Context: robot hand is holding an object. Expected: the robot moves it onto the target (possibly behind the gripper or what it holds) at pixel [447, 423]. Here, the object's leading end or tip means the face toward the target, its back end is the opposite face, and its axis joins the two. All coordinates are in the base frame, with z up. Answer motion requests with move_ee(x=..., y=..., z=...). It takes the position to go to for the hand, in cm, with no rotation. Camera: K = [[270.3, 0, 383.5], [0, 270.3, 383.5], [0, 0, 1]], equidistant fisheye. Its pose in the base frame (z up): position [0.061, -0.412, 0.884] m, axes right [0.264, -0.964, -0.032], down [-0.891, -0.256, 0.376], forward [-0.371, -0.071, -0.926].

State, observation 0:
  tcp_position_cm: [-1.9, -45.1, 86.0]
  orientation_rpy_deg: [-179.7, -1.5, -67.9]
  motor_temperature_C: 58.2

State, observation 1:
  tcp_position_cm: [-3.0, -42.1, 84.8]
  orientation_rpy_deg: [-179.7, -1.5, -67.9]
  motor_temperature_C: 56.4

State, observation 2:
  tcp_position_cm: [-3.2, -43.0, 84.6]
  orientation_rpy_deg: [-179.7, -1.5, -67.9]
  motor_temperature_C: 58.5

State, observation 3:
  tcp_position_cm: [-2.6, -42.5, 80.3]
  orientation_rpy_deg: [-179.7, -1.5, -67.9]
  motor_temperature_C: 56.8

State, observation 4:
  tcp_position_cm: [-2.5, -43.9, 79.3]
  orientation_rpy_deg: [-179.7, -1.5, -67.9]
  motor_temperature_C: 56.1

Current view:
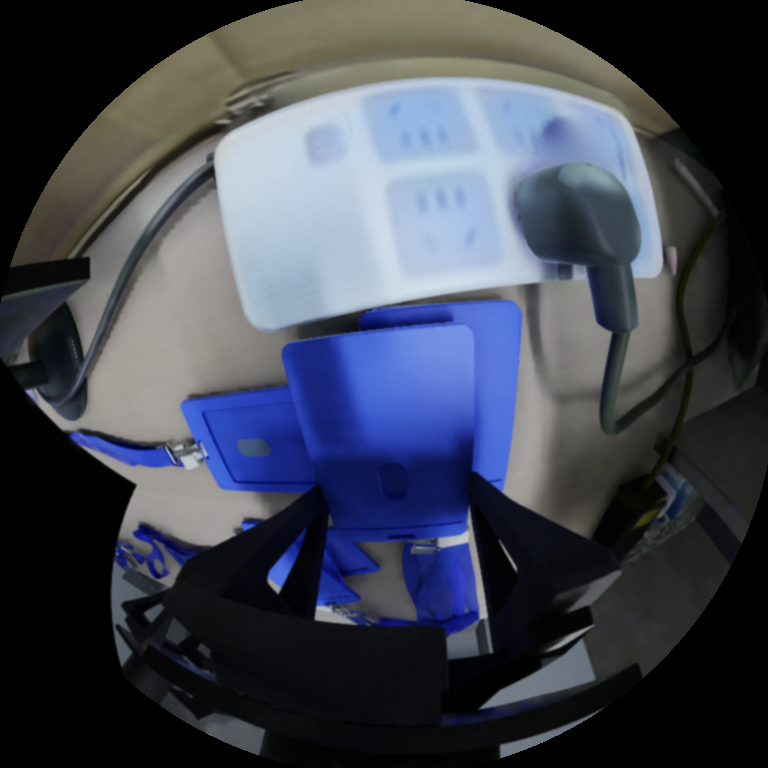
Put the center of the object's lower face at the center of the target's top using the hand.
move_ee(x=-1.0, y=-46.2, z=77.6)
